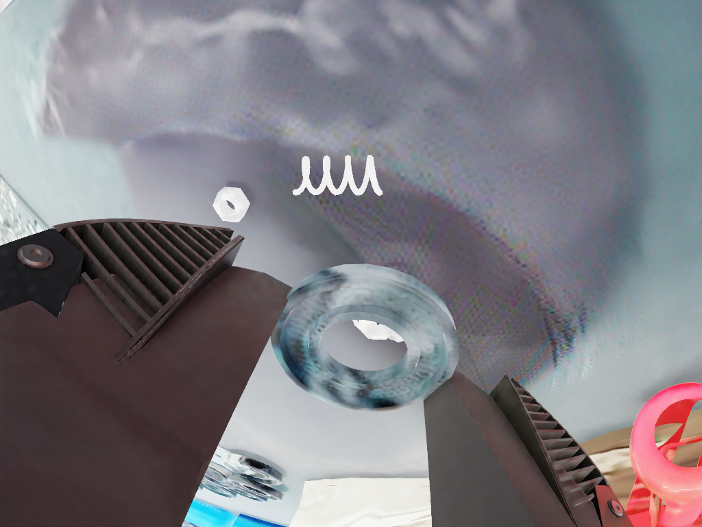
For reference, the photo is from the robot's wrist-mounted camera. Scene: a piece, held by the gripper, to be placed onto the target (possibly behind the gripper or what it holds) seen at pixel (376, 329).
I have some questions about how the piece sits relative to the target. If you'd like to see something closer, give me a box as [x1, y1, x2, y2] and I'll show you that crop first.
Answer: [240, 200, 490, 450]
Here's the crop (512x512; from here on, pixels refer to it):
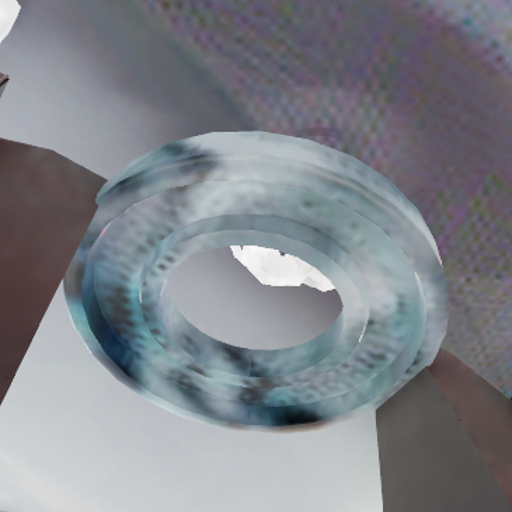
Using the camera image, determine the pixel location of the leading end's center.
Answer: [255, 289]
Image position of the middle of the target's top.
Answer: [279, 265]
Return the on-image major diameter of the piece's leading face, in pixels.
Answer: 367 px
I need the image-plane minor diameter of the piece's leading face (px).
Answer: 269 px
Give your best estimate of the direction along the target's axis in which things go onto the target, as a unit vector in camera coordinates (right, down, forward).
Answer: [0.20, -0.57, 0.80]
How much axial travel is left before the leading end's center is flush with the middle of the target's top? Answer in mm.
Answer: 5 mm
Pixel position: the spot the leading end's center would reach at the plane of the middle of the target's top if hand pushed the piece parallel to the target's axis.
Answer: [262, 259]
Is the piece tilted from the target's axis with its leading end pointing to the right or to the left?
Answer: Left
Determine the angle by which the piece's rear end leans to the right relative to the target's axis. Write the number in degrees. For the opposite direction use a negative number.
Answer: 3
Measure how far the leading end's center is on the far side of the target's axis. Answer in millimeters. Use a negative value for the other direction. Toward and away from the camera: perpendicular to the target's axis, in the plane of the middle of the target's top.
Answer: 0
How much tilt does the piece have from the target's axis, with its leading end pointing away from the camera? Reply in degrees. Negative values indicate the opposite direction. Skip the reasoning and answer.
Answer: 5
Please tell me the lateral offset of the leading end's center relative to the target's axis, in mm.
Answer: 2 mm
